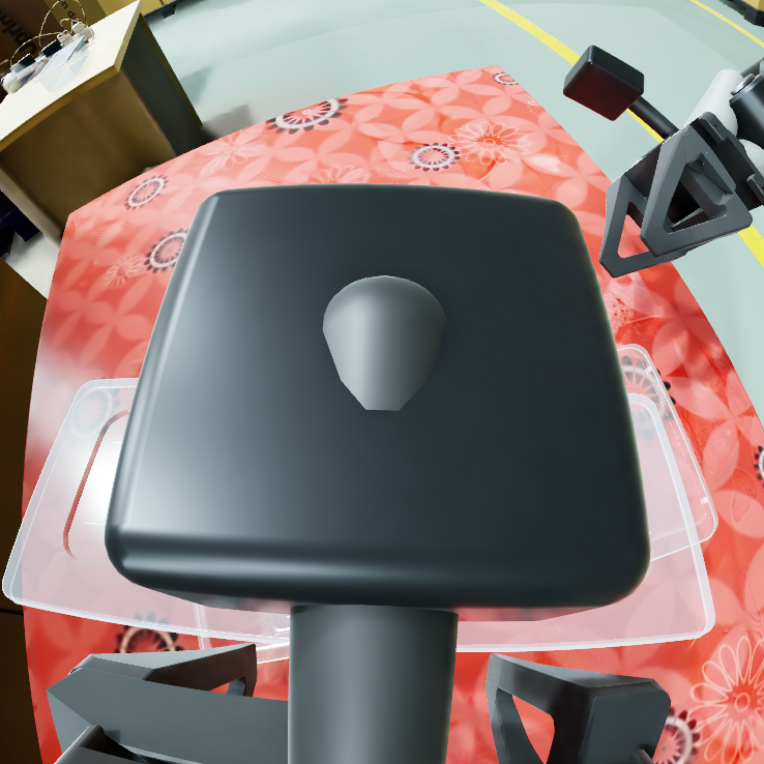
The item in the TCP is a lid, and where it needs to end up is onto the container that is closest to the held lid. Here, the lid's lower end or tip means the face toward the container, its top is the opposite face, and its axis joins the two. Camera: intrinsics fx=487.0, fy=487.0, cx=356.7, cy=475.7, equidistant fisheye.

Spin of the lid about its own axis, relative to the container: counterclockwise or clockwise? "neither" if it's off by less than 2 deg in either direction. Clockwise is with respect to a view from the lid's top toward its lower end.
clockwise

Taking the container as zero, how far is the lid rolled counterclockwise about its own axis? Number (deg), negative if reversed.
-14

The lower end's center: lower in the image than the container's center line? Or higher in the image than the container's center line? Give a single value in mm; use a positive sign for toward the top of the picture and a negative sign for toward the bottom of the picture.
-10.8

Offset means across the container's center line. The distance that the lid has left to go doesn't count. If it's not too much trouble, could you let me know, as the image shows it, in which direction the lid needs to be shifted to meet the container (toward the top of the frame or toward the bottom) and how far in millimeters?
Toward the top of the frame, 10.8 mm

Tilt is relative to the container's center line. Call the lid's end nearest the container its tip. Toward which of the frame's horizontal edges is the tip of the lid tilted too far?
Toward the bottom edge

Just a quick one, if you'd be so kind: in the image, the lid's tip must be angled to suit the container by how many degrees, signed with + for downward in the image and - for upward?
-14°

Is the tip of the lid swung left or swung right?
It's swung left.

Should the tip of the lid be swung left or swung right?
It should be swung right.

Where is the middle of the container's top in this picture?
(439, 501)

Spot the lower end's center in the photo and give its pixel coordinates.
(353, 497)

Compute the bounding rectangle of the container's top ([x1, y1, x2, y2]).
[177, 339, 724, 669]

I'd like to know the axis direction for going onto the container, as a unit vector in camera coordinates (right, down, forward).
[0.21, 0.30, 0.93]

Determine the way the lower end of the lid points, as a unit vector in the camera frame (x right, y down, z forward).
[0.03, 0.54, 0.84]

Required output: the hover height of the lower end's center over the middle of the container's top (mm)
53.3 mm

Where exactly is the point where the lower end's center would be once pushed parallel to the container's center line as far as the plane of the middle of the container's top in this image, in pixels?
(377, 526)

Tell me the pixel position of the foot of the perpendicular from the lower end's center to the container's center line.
(432, 465)

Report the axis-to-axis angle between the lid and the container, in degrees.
18 deg
